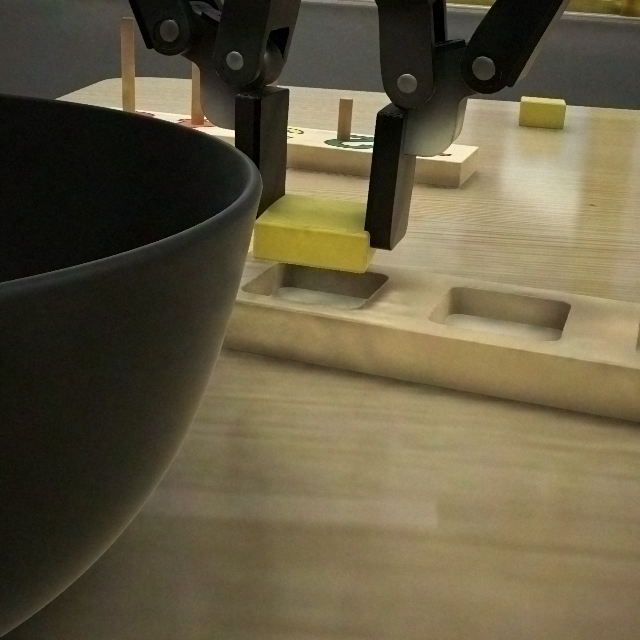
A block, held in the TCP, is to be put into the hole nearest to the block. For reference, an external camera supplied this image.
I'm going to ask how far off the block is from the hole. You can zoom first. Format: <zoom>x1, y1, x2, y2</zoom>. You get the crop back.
<zoom>210, 100, 470, 360</zoom>
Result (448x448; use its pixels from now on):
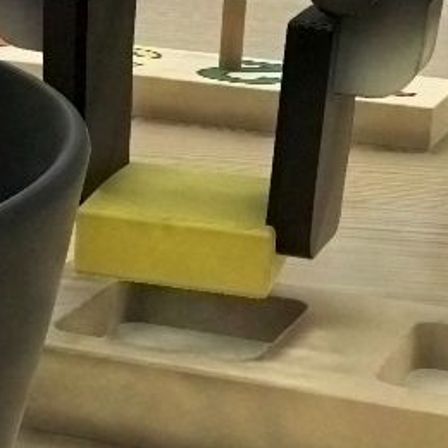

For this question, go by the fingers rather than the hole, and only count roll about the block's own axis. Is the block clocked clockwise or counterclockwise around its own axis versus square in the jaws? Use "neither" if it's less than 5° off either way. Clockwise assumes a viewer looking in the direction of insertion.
counterclockwise

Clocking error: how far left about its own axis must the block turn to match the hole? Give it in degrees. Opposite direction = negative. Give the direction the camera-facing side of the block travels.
+7

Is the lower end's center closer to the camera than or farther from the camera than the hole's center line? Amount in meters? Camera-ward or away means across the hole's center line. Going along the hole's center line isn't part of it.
0.0003 m closer

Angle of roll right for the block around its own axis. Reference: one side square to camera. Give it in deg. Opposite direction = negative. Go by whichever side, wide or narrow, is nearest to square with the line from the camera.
-10

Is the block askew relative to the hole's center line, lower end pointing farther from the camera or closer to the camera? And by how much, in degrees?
3° farther

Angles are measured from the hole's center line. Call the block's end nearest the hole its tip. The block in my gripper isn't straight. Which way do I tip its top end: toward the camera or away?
Away from the camera.

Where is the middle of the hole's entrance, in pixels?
(185, 314)

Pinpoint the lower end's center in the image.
(188, 258)

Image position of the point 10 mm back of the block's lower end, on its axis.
(193, 198)

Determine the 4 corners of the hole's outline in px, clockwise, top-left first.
(44, 328), (127, 273), (314, 301), (251, 362)

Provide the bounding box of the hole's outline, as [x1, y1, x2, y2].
[44, 273, 314, 362]

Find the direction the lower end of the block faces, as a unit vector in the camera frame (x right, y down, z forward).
[-0.07, 0.93, 0.37]

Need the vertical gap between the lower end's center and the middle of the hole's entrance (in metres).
0.0094

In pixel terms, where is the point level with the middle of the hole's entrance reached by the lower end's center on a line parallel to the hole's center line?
(185, 315)

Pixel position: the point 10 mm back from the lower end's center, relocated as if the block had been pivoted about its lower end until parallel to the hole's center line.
(192, 197)
